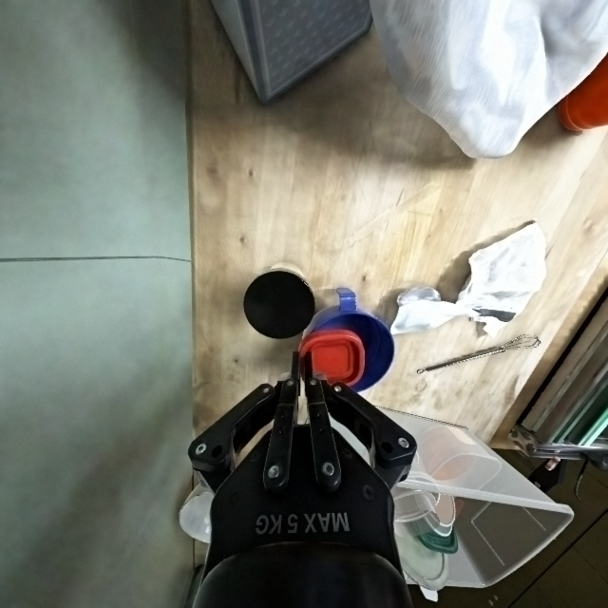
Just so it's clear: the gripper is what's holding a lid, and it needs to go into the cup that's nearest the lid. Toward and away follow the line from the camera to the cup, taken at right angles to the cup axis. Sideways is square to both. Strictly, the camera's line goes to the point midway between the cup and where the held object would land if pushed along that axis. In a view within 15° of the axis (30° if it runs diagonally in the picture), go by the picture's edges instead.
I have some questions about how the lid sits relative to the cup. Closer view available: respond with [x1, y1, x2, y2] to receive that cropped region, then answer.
[200, 230, 420, 450]
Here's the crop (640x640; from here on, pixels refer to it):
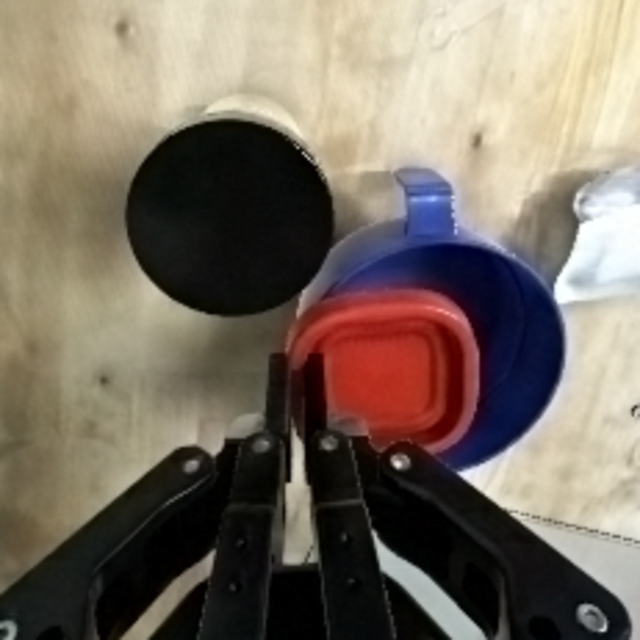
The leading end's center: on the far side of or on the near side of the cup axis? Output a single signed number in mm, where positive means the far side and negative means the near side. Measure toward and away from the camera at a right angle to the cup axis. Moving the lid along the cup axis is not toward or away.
-13
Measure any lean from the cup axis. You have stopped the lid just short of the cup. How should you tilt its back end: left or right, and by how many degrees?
Right, 4°
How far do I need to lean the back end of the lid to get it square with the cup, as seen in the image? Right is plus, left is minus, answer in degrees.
4°
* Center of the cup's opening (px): (432, 368)
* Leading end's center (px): (375, 375)
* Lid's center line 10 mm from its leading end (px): (379, 393)
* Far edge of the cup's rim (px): (472, 465)
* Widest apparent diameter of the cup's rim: 267 px
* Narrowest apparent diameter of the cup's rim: 223 px
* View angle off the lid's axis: 38°
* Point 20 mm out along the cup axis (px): (449, 401)
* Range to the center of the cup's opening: 21.5 cm
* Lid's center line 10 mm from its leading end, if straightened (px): (381, 392)
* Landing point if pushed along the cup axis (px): (371, 362)
